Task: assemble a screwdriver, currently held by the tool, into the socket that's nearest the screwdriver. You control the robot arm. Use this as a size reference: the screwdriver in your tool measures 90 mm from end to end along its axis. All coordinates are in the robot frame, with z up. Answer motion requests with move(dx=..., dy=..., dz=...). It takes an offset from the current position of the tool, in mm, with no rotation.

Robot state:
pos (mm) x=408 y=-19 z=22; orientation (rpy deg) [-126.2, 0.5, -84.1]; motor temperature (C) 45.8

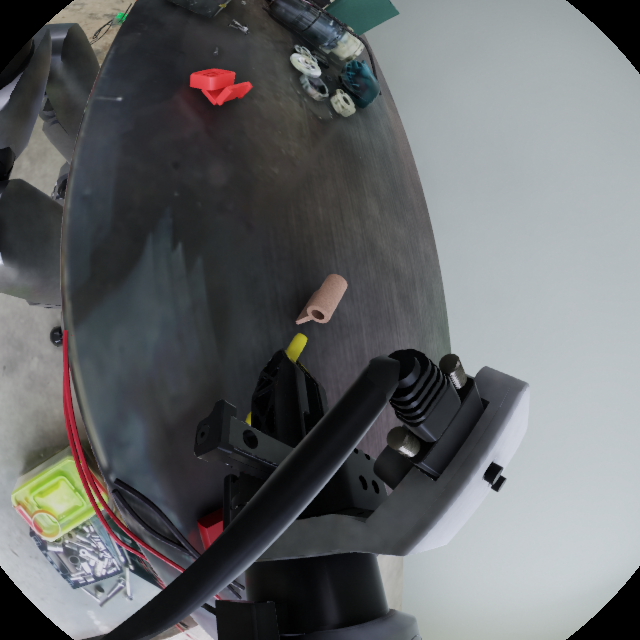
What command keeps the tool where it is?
move(dx=0, dy=0, dz=0)
